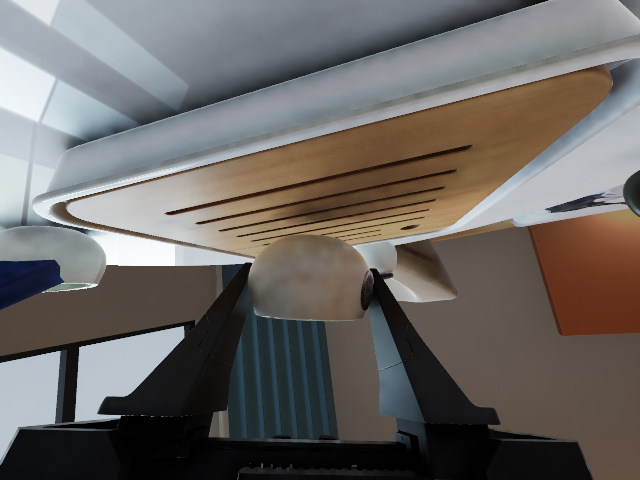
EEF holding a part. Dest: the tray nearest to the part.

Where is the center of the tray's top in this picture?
(330, 223)
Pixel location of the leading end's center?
(312, 242)
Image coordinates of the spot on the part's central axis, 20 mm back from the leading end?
(310, 277)
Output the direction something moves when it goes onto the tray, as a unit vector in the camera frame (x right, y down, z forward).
[-0.12, -0.97, 0.20]
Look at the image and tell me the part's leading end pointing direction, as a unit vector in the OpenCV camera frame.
[0.04, -0.98, 0.22]
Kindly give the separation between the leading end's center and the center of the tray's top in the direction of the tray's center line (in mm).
14.2
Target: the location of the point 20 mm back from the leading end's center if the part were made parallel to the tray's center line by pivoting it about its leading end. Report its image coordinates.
(316, 277)
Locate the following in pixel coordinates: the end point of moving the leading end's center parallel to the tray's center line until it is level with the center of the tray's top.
(309, 218)
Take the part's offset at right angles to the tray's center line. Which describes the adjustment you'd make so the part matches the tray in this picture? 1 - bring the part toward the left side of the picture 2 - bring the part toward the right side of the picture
2
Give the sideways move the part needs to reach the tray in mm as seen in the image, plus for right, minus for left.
+12.5 mm
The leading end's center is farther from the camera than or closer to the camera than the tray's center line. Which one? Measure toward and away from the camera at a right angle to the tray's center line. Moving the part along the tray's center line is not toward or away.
closer
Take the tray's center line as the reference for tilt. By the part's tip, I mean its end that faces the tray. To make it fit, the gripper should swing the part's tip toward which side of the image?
Left
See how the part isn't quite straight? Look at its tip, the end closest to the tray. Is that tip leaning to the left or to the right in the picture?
Right
